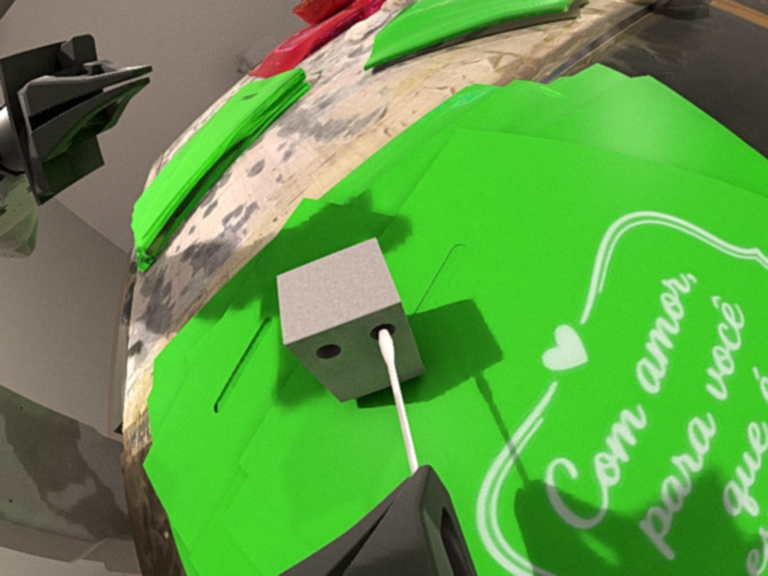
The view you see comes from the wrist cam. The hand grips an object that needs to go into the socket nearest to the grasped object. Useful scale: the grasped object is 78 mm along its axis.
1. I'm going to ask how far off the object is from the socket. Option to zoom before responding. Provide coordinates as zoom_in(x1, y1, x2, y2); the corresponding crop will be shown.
zoom_in(310, 280, 440, 410)
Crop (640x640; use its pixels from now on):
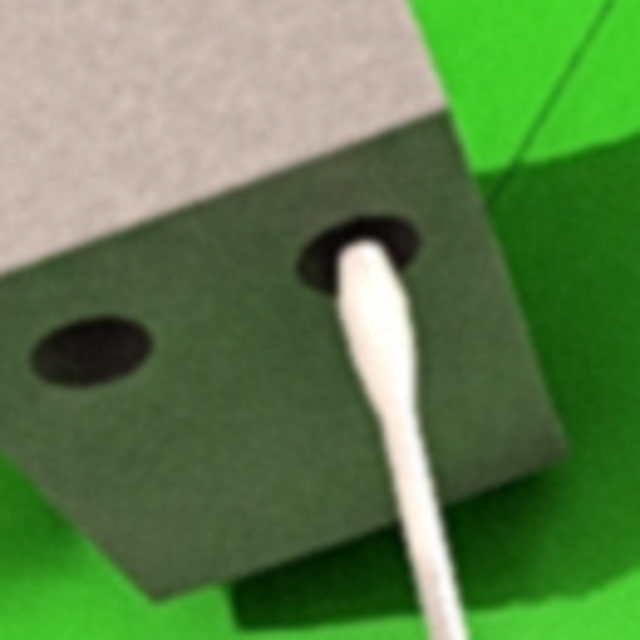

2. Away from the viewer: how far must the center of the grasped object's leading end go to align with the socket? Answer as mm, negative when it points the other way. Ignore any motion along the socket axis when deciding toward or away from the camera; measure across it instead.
3.9

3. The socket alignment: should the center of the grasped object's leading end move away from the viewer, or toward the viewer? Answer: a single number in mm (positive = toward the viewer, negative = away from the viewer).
-3.9

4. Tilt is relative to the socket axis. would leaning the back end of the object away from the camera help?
yes

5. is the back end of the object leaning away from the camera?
no

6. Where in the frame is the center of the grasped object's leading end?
(359,245)

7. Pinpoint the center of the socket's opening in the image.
(358,255)

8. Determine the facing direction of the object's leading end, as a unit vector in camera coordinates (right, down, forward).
[-0.17, -0.69, 0.71]

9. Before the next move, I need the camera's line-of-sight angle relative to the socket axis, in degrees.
57

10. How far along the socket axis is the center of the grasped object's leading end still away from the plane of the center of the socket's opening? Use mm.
1.7 mm

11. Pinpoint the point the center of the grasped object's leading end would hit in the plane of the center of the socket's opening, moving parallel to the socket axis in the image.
(353,227)
